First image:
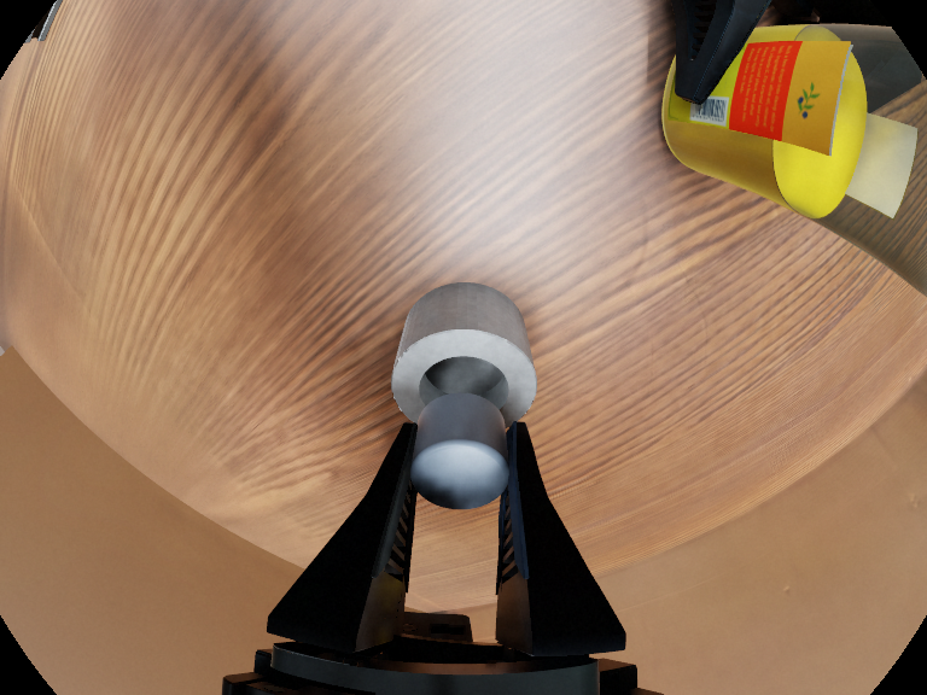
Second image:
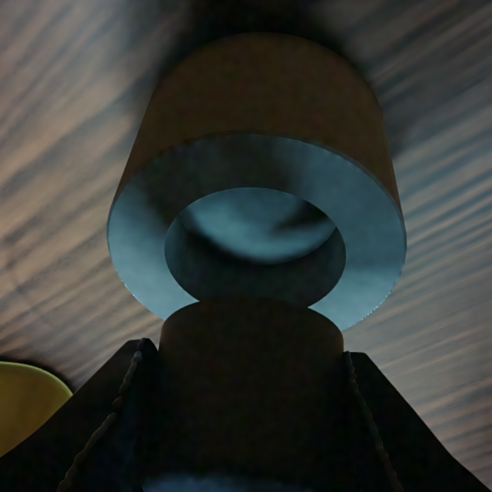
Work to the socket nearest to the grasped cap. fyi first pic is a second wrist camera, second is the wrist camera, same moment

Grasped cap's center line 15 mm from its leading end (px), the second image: (246, 427)
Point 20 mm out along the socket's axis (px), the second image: (247, 338)
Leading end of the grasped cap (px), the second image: (251, 342)
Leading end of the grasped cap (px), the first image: (461, 429)
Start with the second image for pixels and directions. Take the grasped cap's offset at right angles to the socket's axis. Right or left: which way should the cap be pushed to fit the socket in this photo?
It should be pushed to the left.
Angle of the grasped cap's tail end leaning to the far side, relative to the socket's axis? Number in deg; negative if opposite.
10
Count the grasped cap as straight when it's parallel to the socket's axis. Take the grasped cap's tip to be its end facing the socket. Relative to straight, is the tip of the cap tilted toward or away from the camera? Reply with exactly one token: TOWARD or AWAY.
TOWARD
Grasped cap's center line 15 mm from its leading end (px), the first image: (460, 456)
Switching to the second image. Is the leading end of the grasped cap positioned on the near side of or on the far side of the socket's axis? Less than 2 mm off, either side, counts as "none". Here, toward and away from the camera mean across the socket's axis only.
none
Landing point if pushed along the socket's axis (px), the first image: (462, 391)
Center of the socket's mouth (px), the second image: (254, 259)
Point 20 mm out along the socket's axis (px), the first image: (463, 428)
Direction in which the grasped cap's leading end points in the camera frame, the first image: [0.01, -0.43, 0.90]
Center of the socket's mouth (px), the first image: (463, 391)
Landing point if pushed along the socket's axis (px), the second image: (257, 260)
